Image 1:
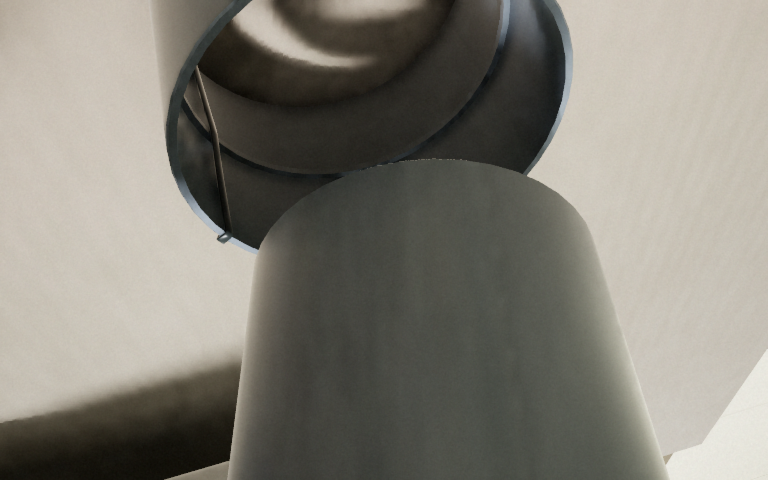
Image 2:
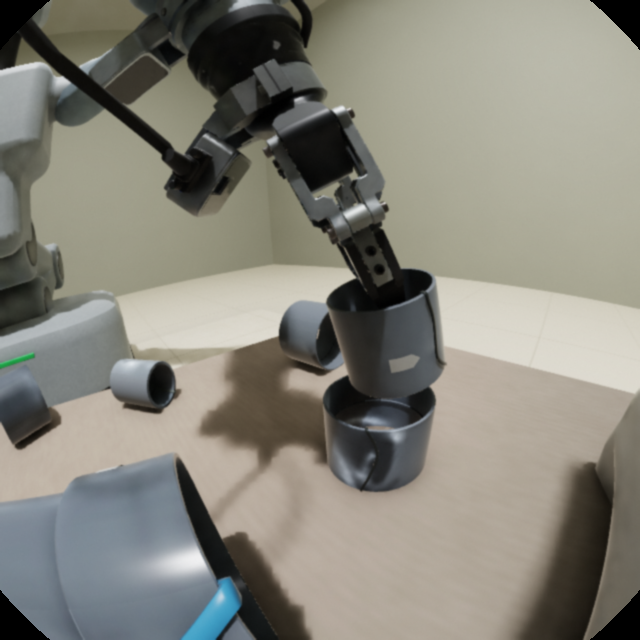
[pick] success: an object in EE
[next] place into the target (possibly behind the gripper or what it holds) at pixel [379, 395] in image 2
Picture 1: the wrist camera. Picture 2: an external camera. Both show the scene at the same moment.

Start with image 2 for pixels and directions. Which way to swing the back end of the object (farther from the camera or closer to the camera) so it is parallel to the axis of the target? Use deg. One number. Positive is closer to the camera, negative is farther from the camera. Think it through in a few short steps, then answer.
Leading end at x=397, y=366
30 mm back along its center line: x=390, y=330
If it were straight, that would be at x=399, y=326
The difference has a component of 2.3 px closer to the camera
At about 0.5 px/mm, that's 2.3 / 0.5 = 4.6 mm
Its back end leans asin(4.6 / 30) = 9° that way, so its leading end points farther from the camera
=> -9
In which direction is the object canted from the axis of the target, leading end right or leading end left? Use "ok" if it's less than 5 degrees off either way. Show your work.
Leading end at x=397, y=366
30 mm back along its center line: x=390, y=330
If it were straight, that would be at x=399, y=326
The difference has a component of 8.6 px left
At about 1.48 px/mm, that's 8.6 / 1.48 = 5.8 mm
Its back end leans asin(5.8 / 30) = 11° that way, so its leading end points right
=> right
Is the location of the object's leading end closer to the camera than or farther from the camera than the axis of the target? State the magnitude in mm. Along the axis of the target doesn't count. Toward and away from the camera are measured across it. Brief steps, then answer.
Image 2: leading end at x=397, y=366, target at x=379, y=395
Image 1: leading end at x=425, y=284, target at x=380, y=134
Let g be the gap along the axis, d the offset away from image 2's camera, and s the offset to the right in image 2
s ≈ 12.8 mm
In image 2 it looks 20.7 mm out along the axis: 0.84 g + 0.54 d - 0.02 s = 20.7
In image 1 it looks -3.5 mm across the axis (right is positive): 0.93 d + 0.37 s = -3.5
Solving: g = 30.6 mm, d = -8.9 mm
=> closer, 8.9 mm
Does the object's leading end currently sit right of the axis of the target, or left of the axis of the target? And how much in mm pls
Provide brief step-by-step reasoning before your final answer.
Leading end at x=397, y=366, target at x=379, y=395
Gap along the axis ≈ 30.4 mm
Pushed straight in, it lands at x=395, y=402
Its miss has a component of 16.4 px right
Scale that way ≈ 1.29 px/mm
Offset = 16.4 / 1.29 = 12.7 mm
=> right, 12.7 mm
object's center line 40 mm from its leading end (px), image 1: x=441, y=466
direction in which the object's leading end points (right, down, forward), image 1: [-0.03, -0.73, 0.68]
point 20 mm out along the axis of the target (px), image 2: x=380, y=373
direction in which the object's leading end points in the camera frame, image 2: [0.29, 0.88, 0.38]
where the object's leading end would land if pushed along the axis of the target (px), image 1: x=385, y=183
